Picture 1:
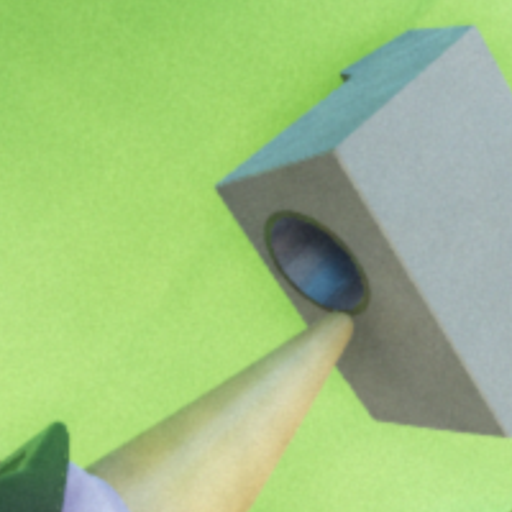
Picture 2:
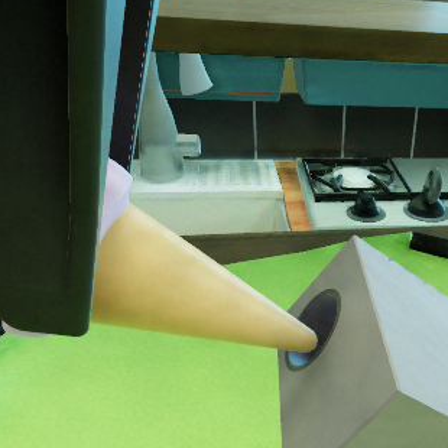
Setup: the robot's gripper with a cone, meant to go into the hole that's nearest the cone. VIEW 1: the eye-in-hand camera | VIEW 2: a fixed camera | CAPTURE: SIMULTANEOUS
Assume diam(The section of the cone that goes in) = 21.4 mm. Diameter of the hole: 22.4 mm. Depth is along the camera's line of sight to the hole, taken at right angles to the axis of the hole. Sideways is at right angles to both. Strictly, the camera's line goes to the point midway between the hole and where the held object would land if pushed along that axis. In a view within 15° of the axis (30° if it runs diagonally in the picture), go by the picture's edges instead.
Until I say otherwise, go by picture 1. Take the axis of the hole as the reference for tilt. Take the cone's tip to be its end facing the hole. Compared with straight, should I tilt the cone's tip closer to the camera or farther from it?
Farther from the camera.

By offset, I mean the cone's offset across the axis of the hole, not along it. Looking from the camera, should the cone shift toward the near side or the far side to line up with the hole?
Near side

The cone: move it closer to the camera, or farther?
Closer

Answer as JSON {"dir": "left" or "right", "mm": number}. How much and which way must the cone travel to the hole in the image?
{"dir": "left", "mm": 11.3}

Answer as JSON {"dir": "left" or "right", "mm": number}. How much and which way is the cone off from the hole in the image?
{"dir": "right", "mm": 11.3}
